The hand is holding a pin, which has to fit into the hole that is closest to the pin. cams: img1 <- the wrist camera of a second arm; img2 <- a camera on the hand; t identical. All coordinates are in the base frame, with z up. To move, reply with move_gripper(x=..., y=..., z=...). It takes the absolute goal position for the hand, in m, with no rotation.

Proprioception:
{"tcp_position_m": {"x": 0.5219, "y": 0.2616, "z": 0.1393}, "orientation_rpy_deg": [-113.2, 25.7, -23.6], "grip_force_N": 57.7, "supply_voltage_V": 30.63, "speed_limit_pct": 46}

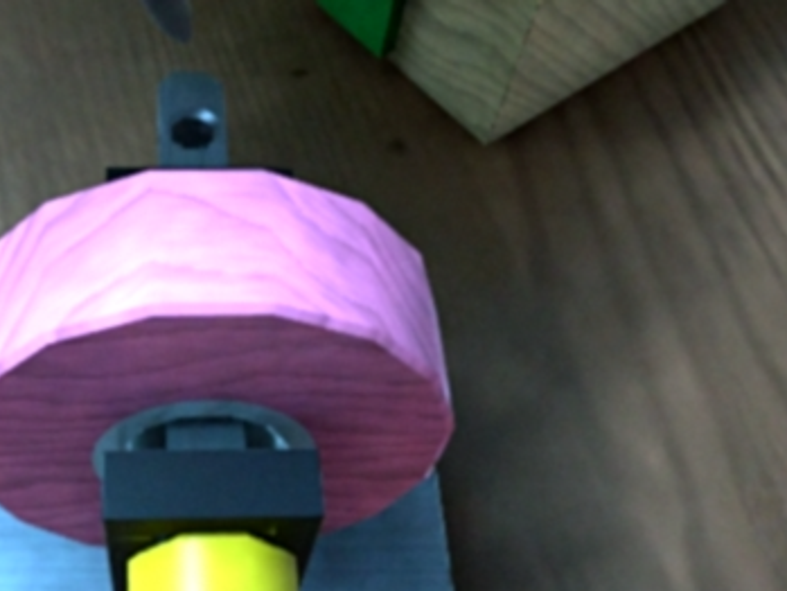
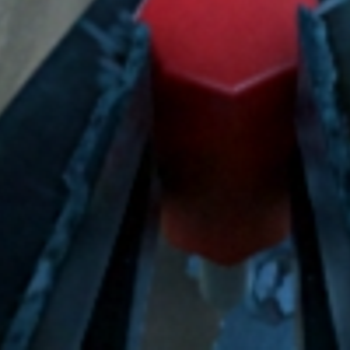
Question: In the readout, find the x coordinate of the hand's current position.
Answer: 0.5219
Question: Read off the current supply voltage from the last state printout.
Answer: 30.63 V
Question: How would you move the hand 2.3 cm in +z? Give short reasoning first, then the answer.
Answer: Now at {"x": 0.5219, "y": 0.2616, "z": 0.1393}
Move by {"x": 0.0000, "y": 0.0000, "z": 0.0230}
x: 0.5219 + 0.0000 = 0.5219
y: 0.2616 + 0.0000 = 0.2616
z: 0.1393 + 0.0230 = 0.1623
Answer: move_gripper(x=0.5219, y=0.2616, z=0.1623)
